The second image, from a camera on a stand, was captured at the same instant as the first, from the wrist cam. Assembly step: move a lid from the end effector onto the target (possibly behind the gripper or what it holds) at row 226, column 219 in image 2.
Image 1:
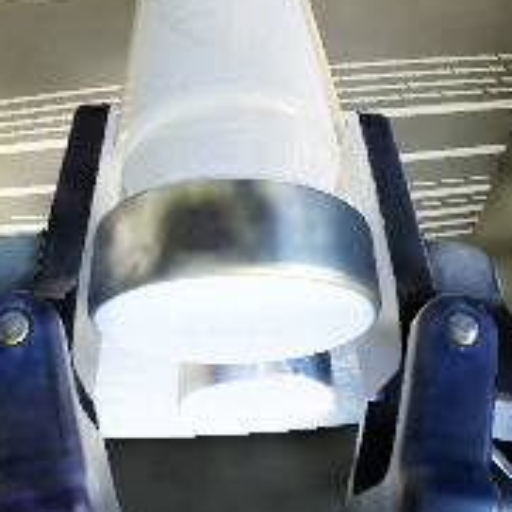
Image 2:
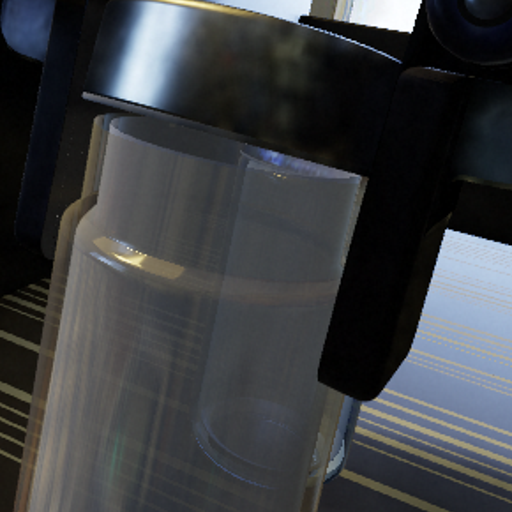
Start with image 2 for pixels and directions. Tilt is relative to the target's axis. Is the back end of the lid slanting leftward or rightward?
It slants rightward.
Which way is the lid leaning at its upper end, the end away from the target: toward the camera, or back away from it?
Back away from it
